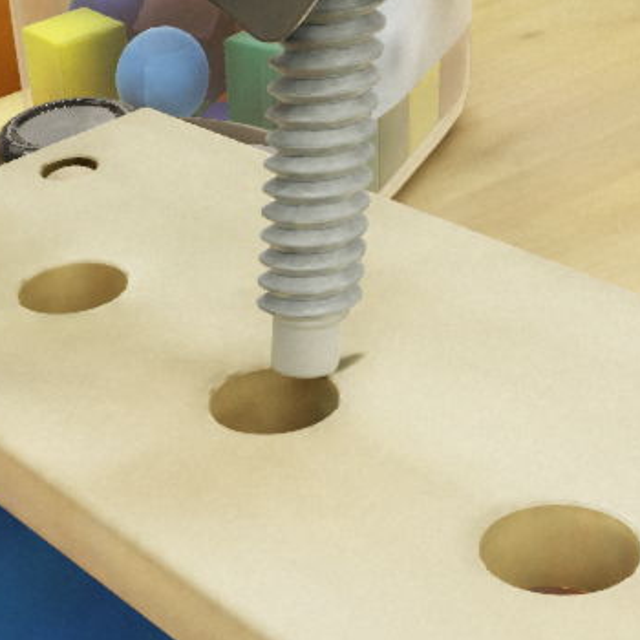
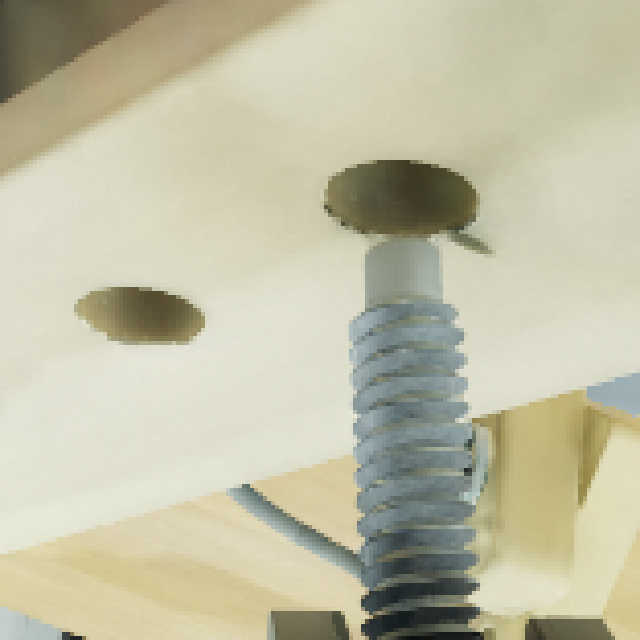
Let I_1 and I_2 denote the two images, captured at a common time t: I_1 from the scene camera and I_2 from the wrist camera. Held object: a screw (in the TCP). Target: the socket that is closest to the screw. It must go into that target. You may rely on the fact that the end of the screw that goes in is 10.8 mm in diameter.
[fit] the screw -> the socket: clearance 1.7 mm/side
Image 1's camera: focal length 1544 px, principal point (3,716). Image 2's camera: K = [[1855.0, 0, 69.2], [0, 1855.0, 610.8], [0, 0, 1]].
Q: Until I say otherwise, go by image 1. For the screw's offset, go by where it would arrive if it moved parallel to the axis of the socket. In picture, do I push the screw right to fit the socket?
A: No

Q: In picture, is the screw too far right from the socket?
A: Yes

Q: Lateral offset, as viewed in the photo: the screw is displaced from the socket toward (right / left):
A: Right

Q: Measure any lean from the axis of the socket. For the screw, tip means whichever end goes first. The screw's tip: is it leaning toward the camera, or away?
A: toward

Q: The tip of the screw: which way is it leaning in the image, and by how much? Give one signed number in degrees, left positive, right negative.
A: 6°

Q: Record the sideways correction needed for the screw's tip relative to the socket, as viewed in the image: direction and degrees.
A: Right, 6°

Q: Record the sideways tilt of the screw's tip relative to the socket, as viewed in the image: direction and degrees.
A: Left, 6°
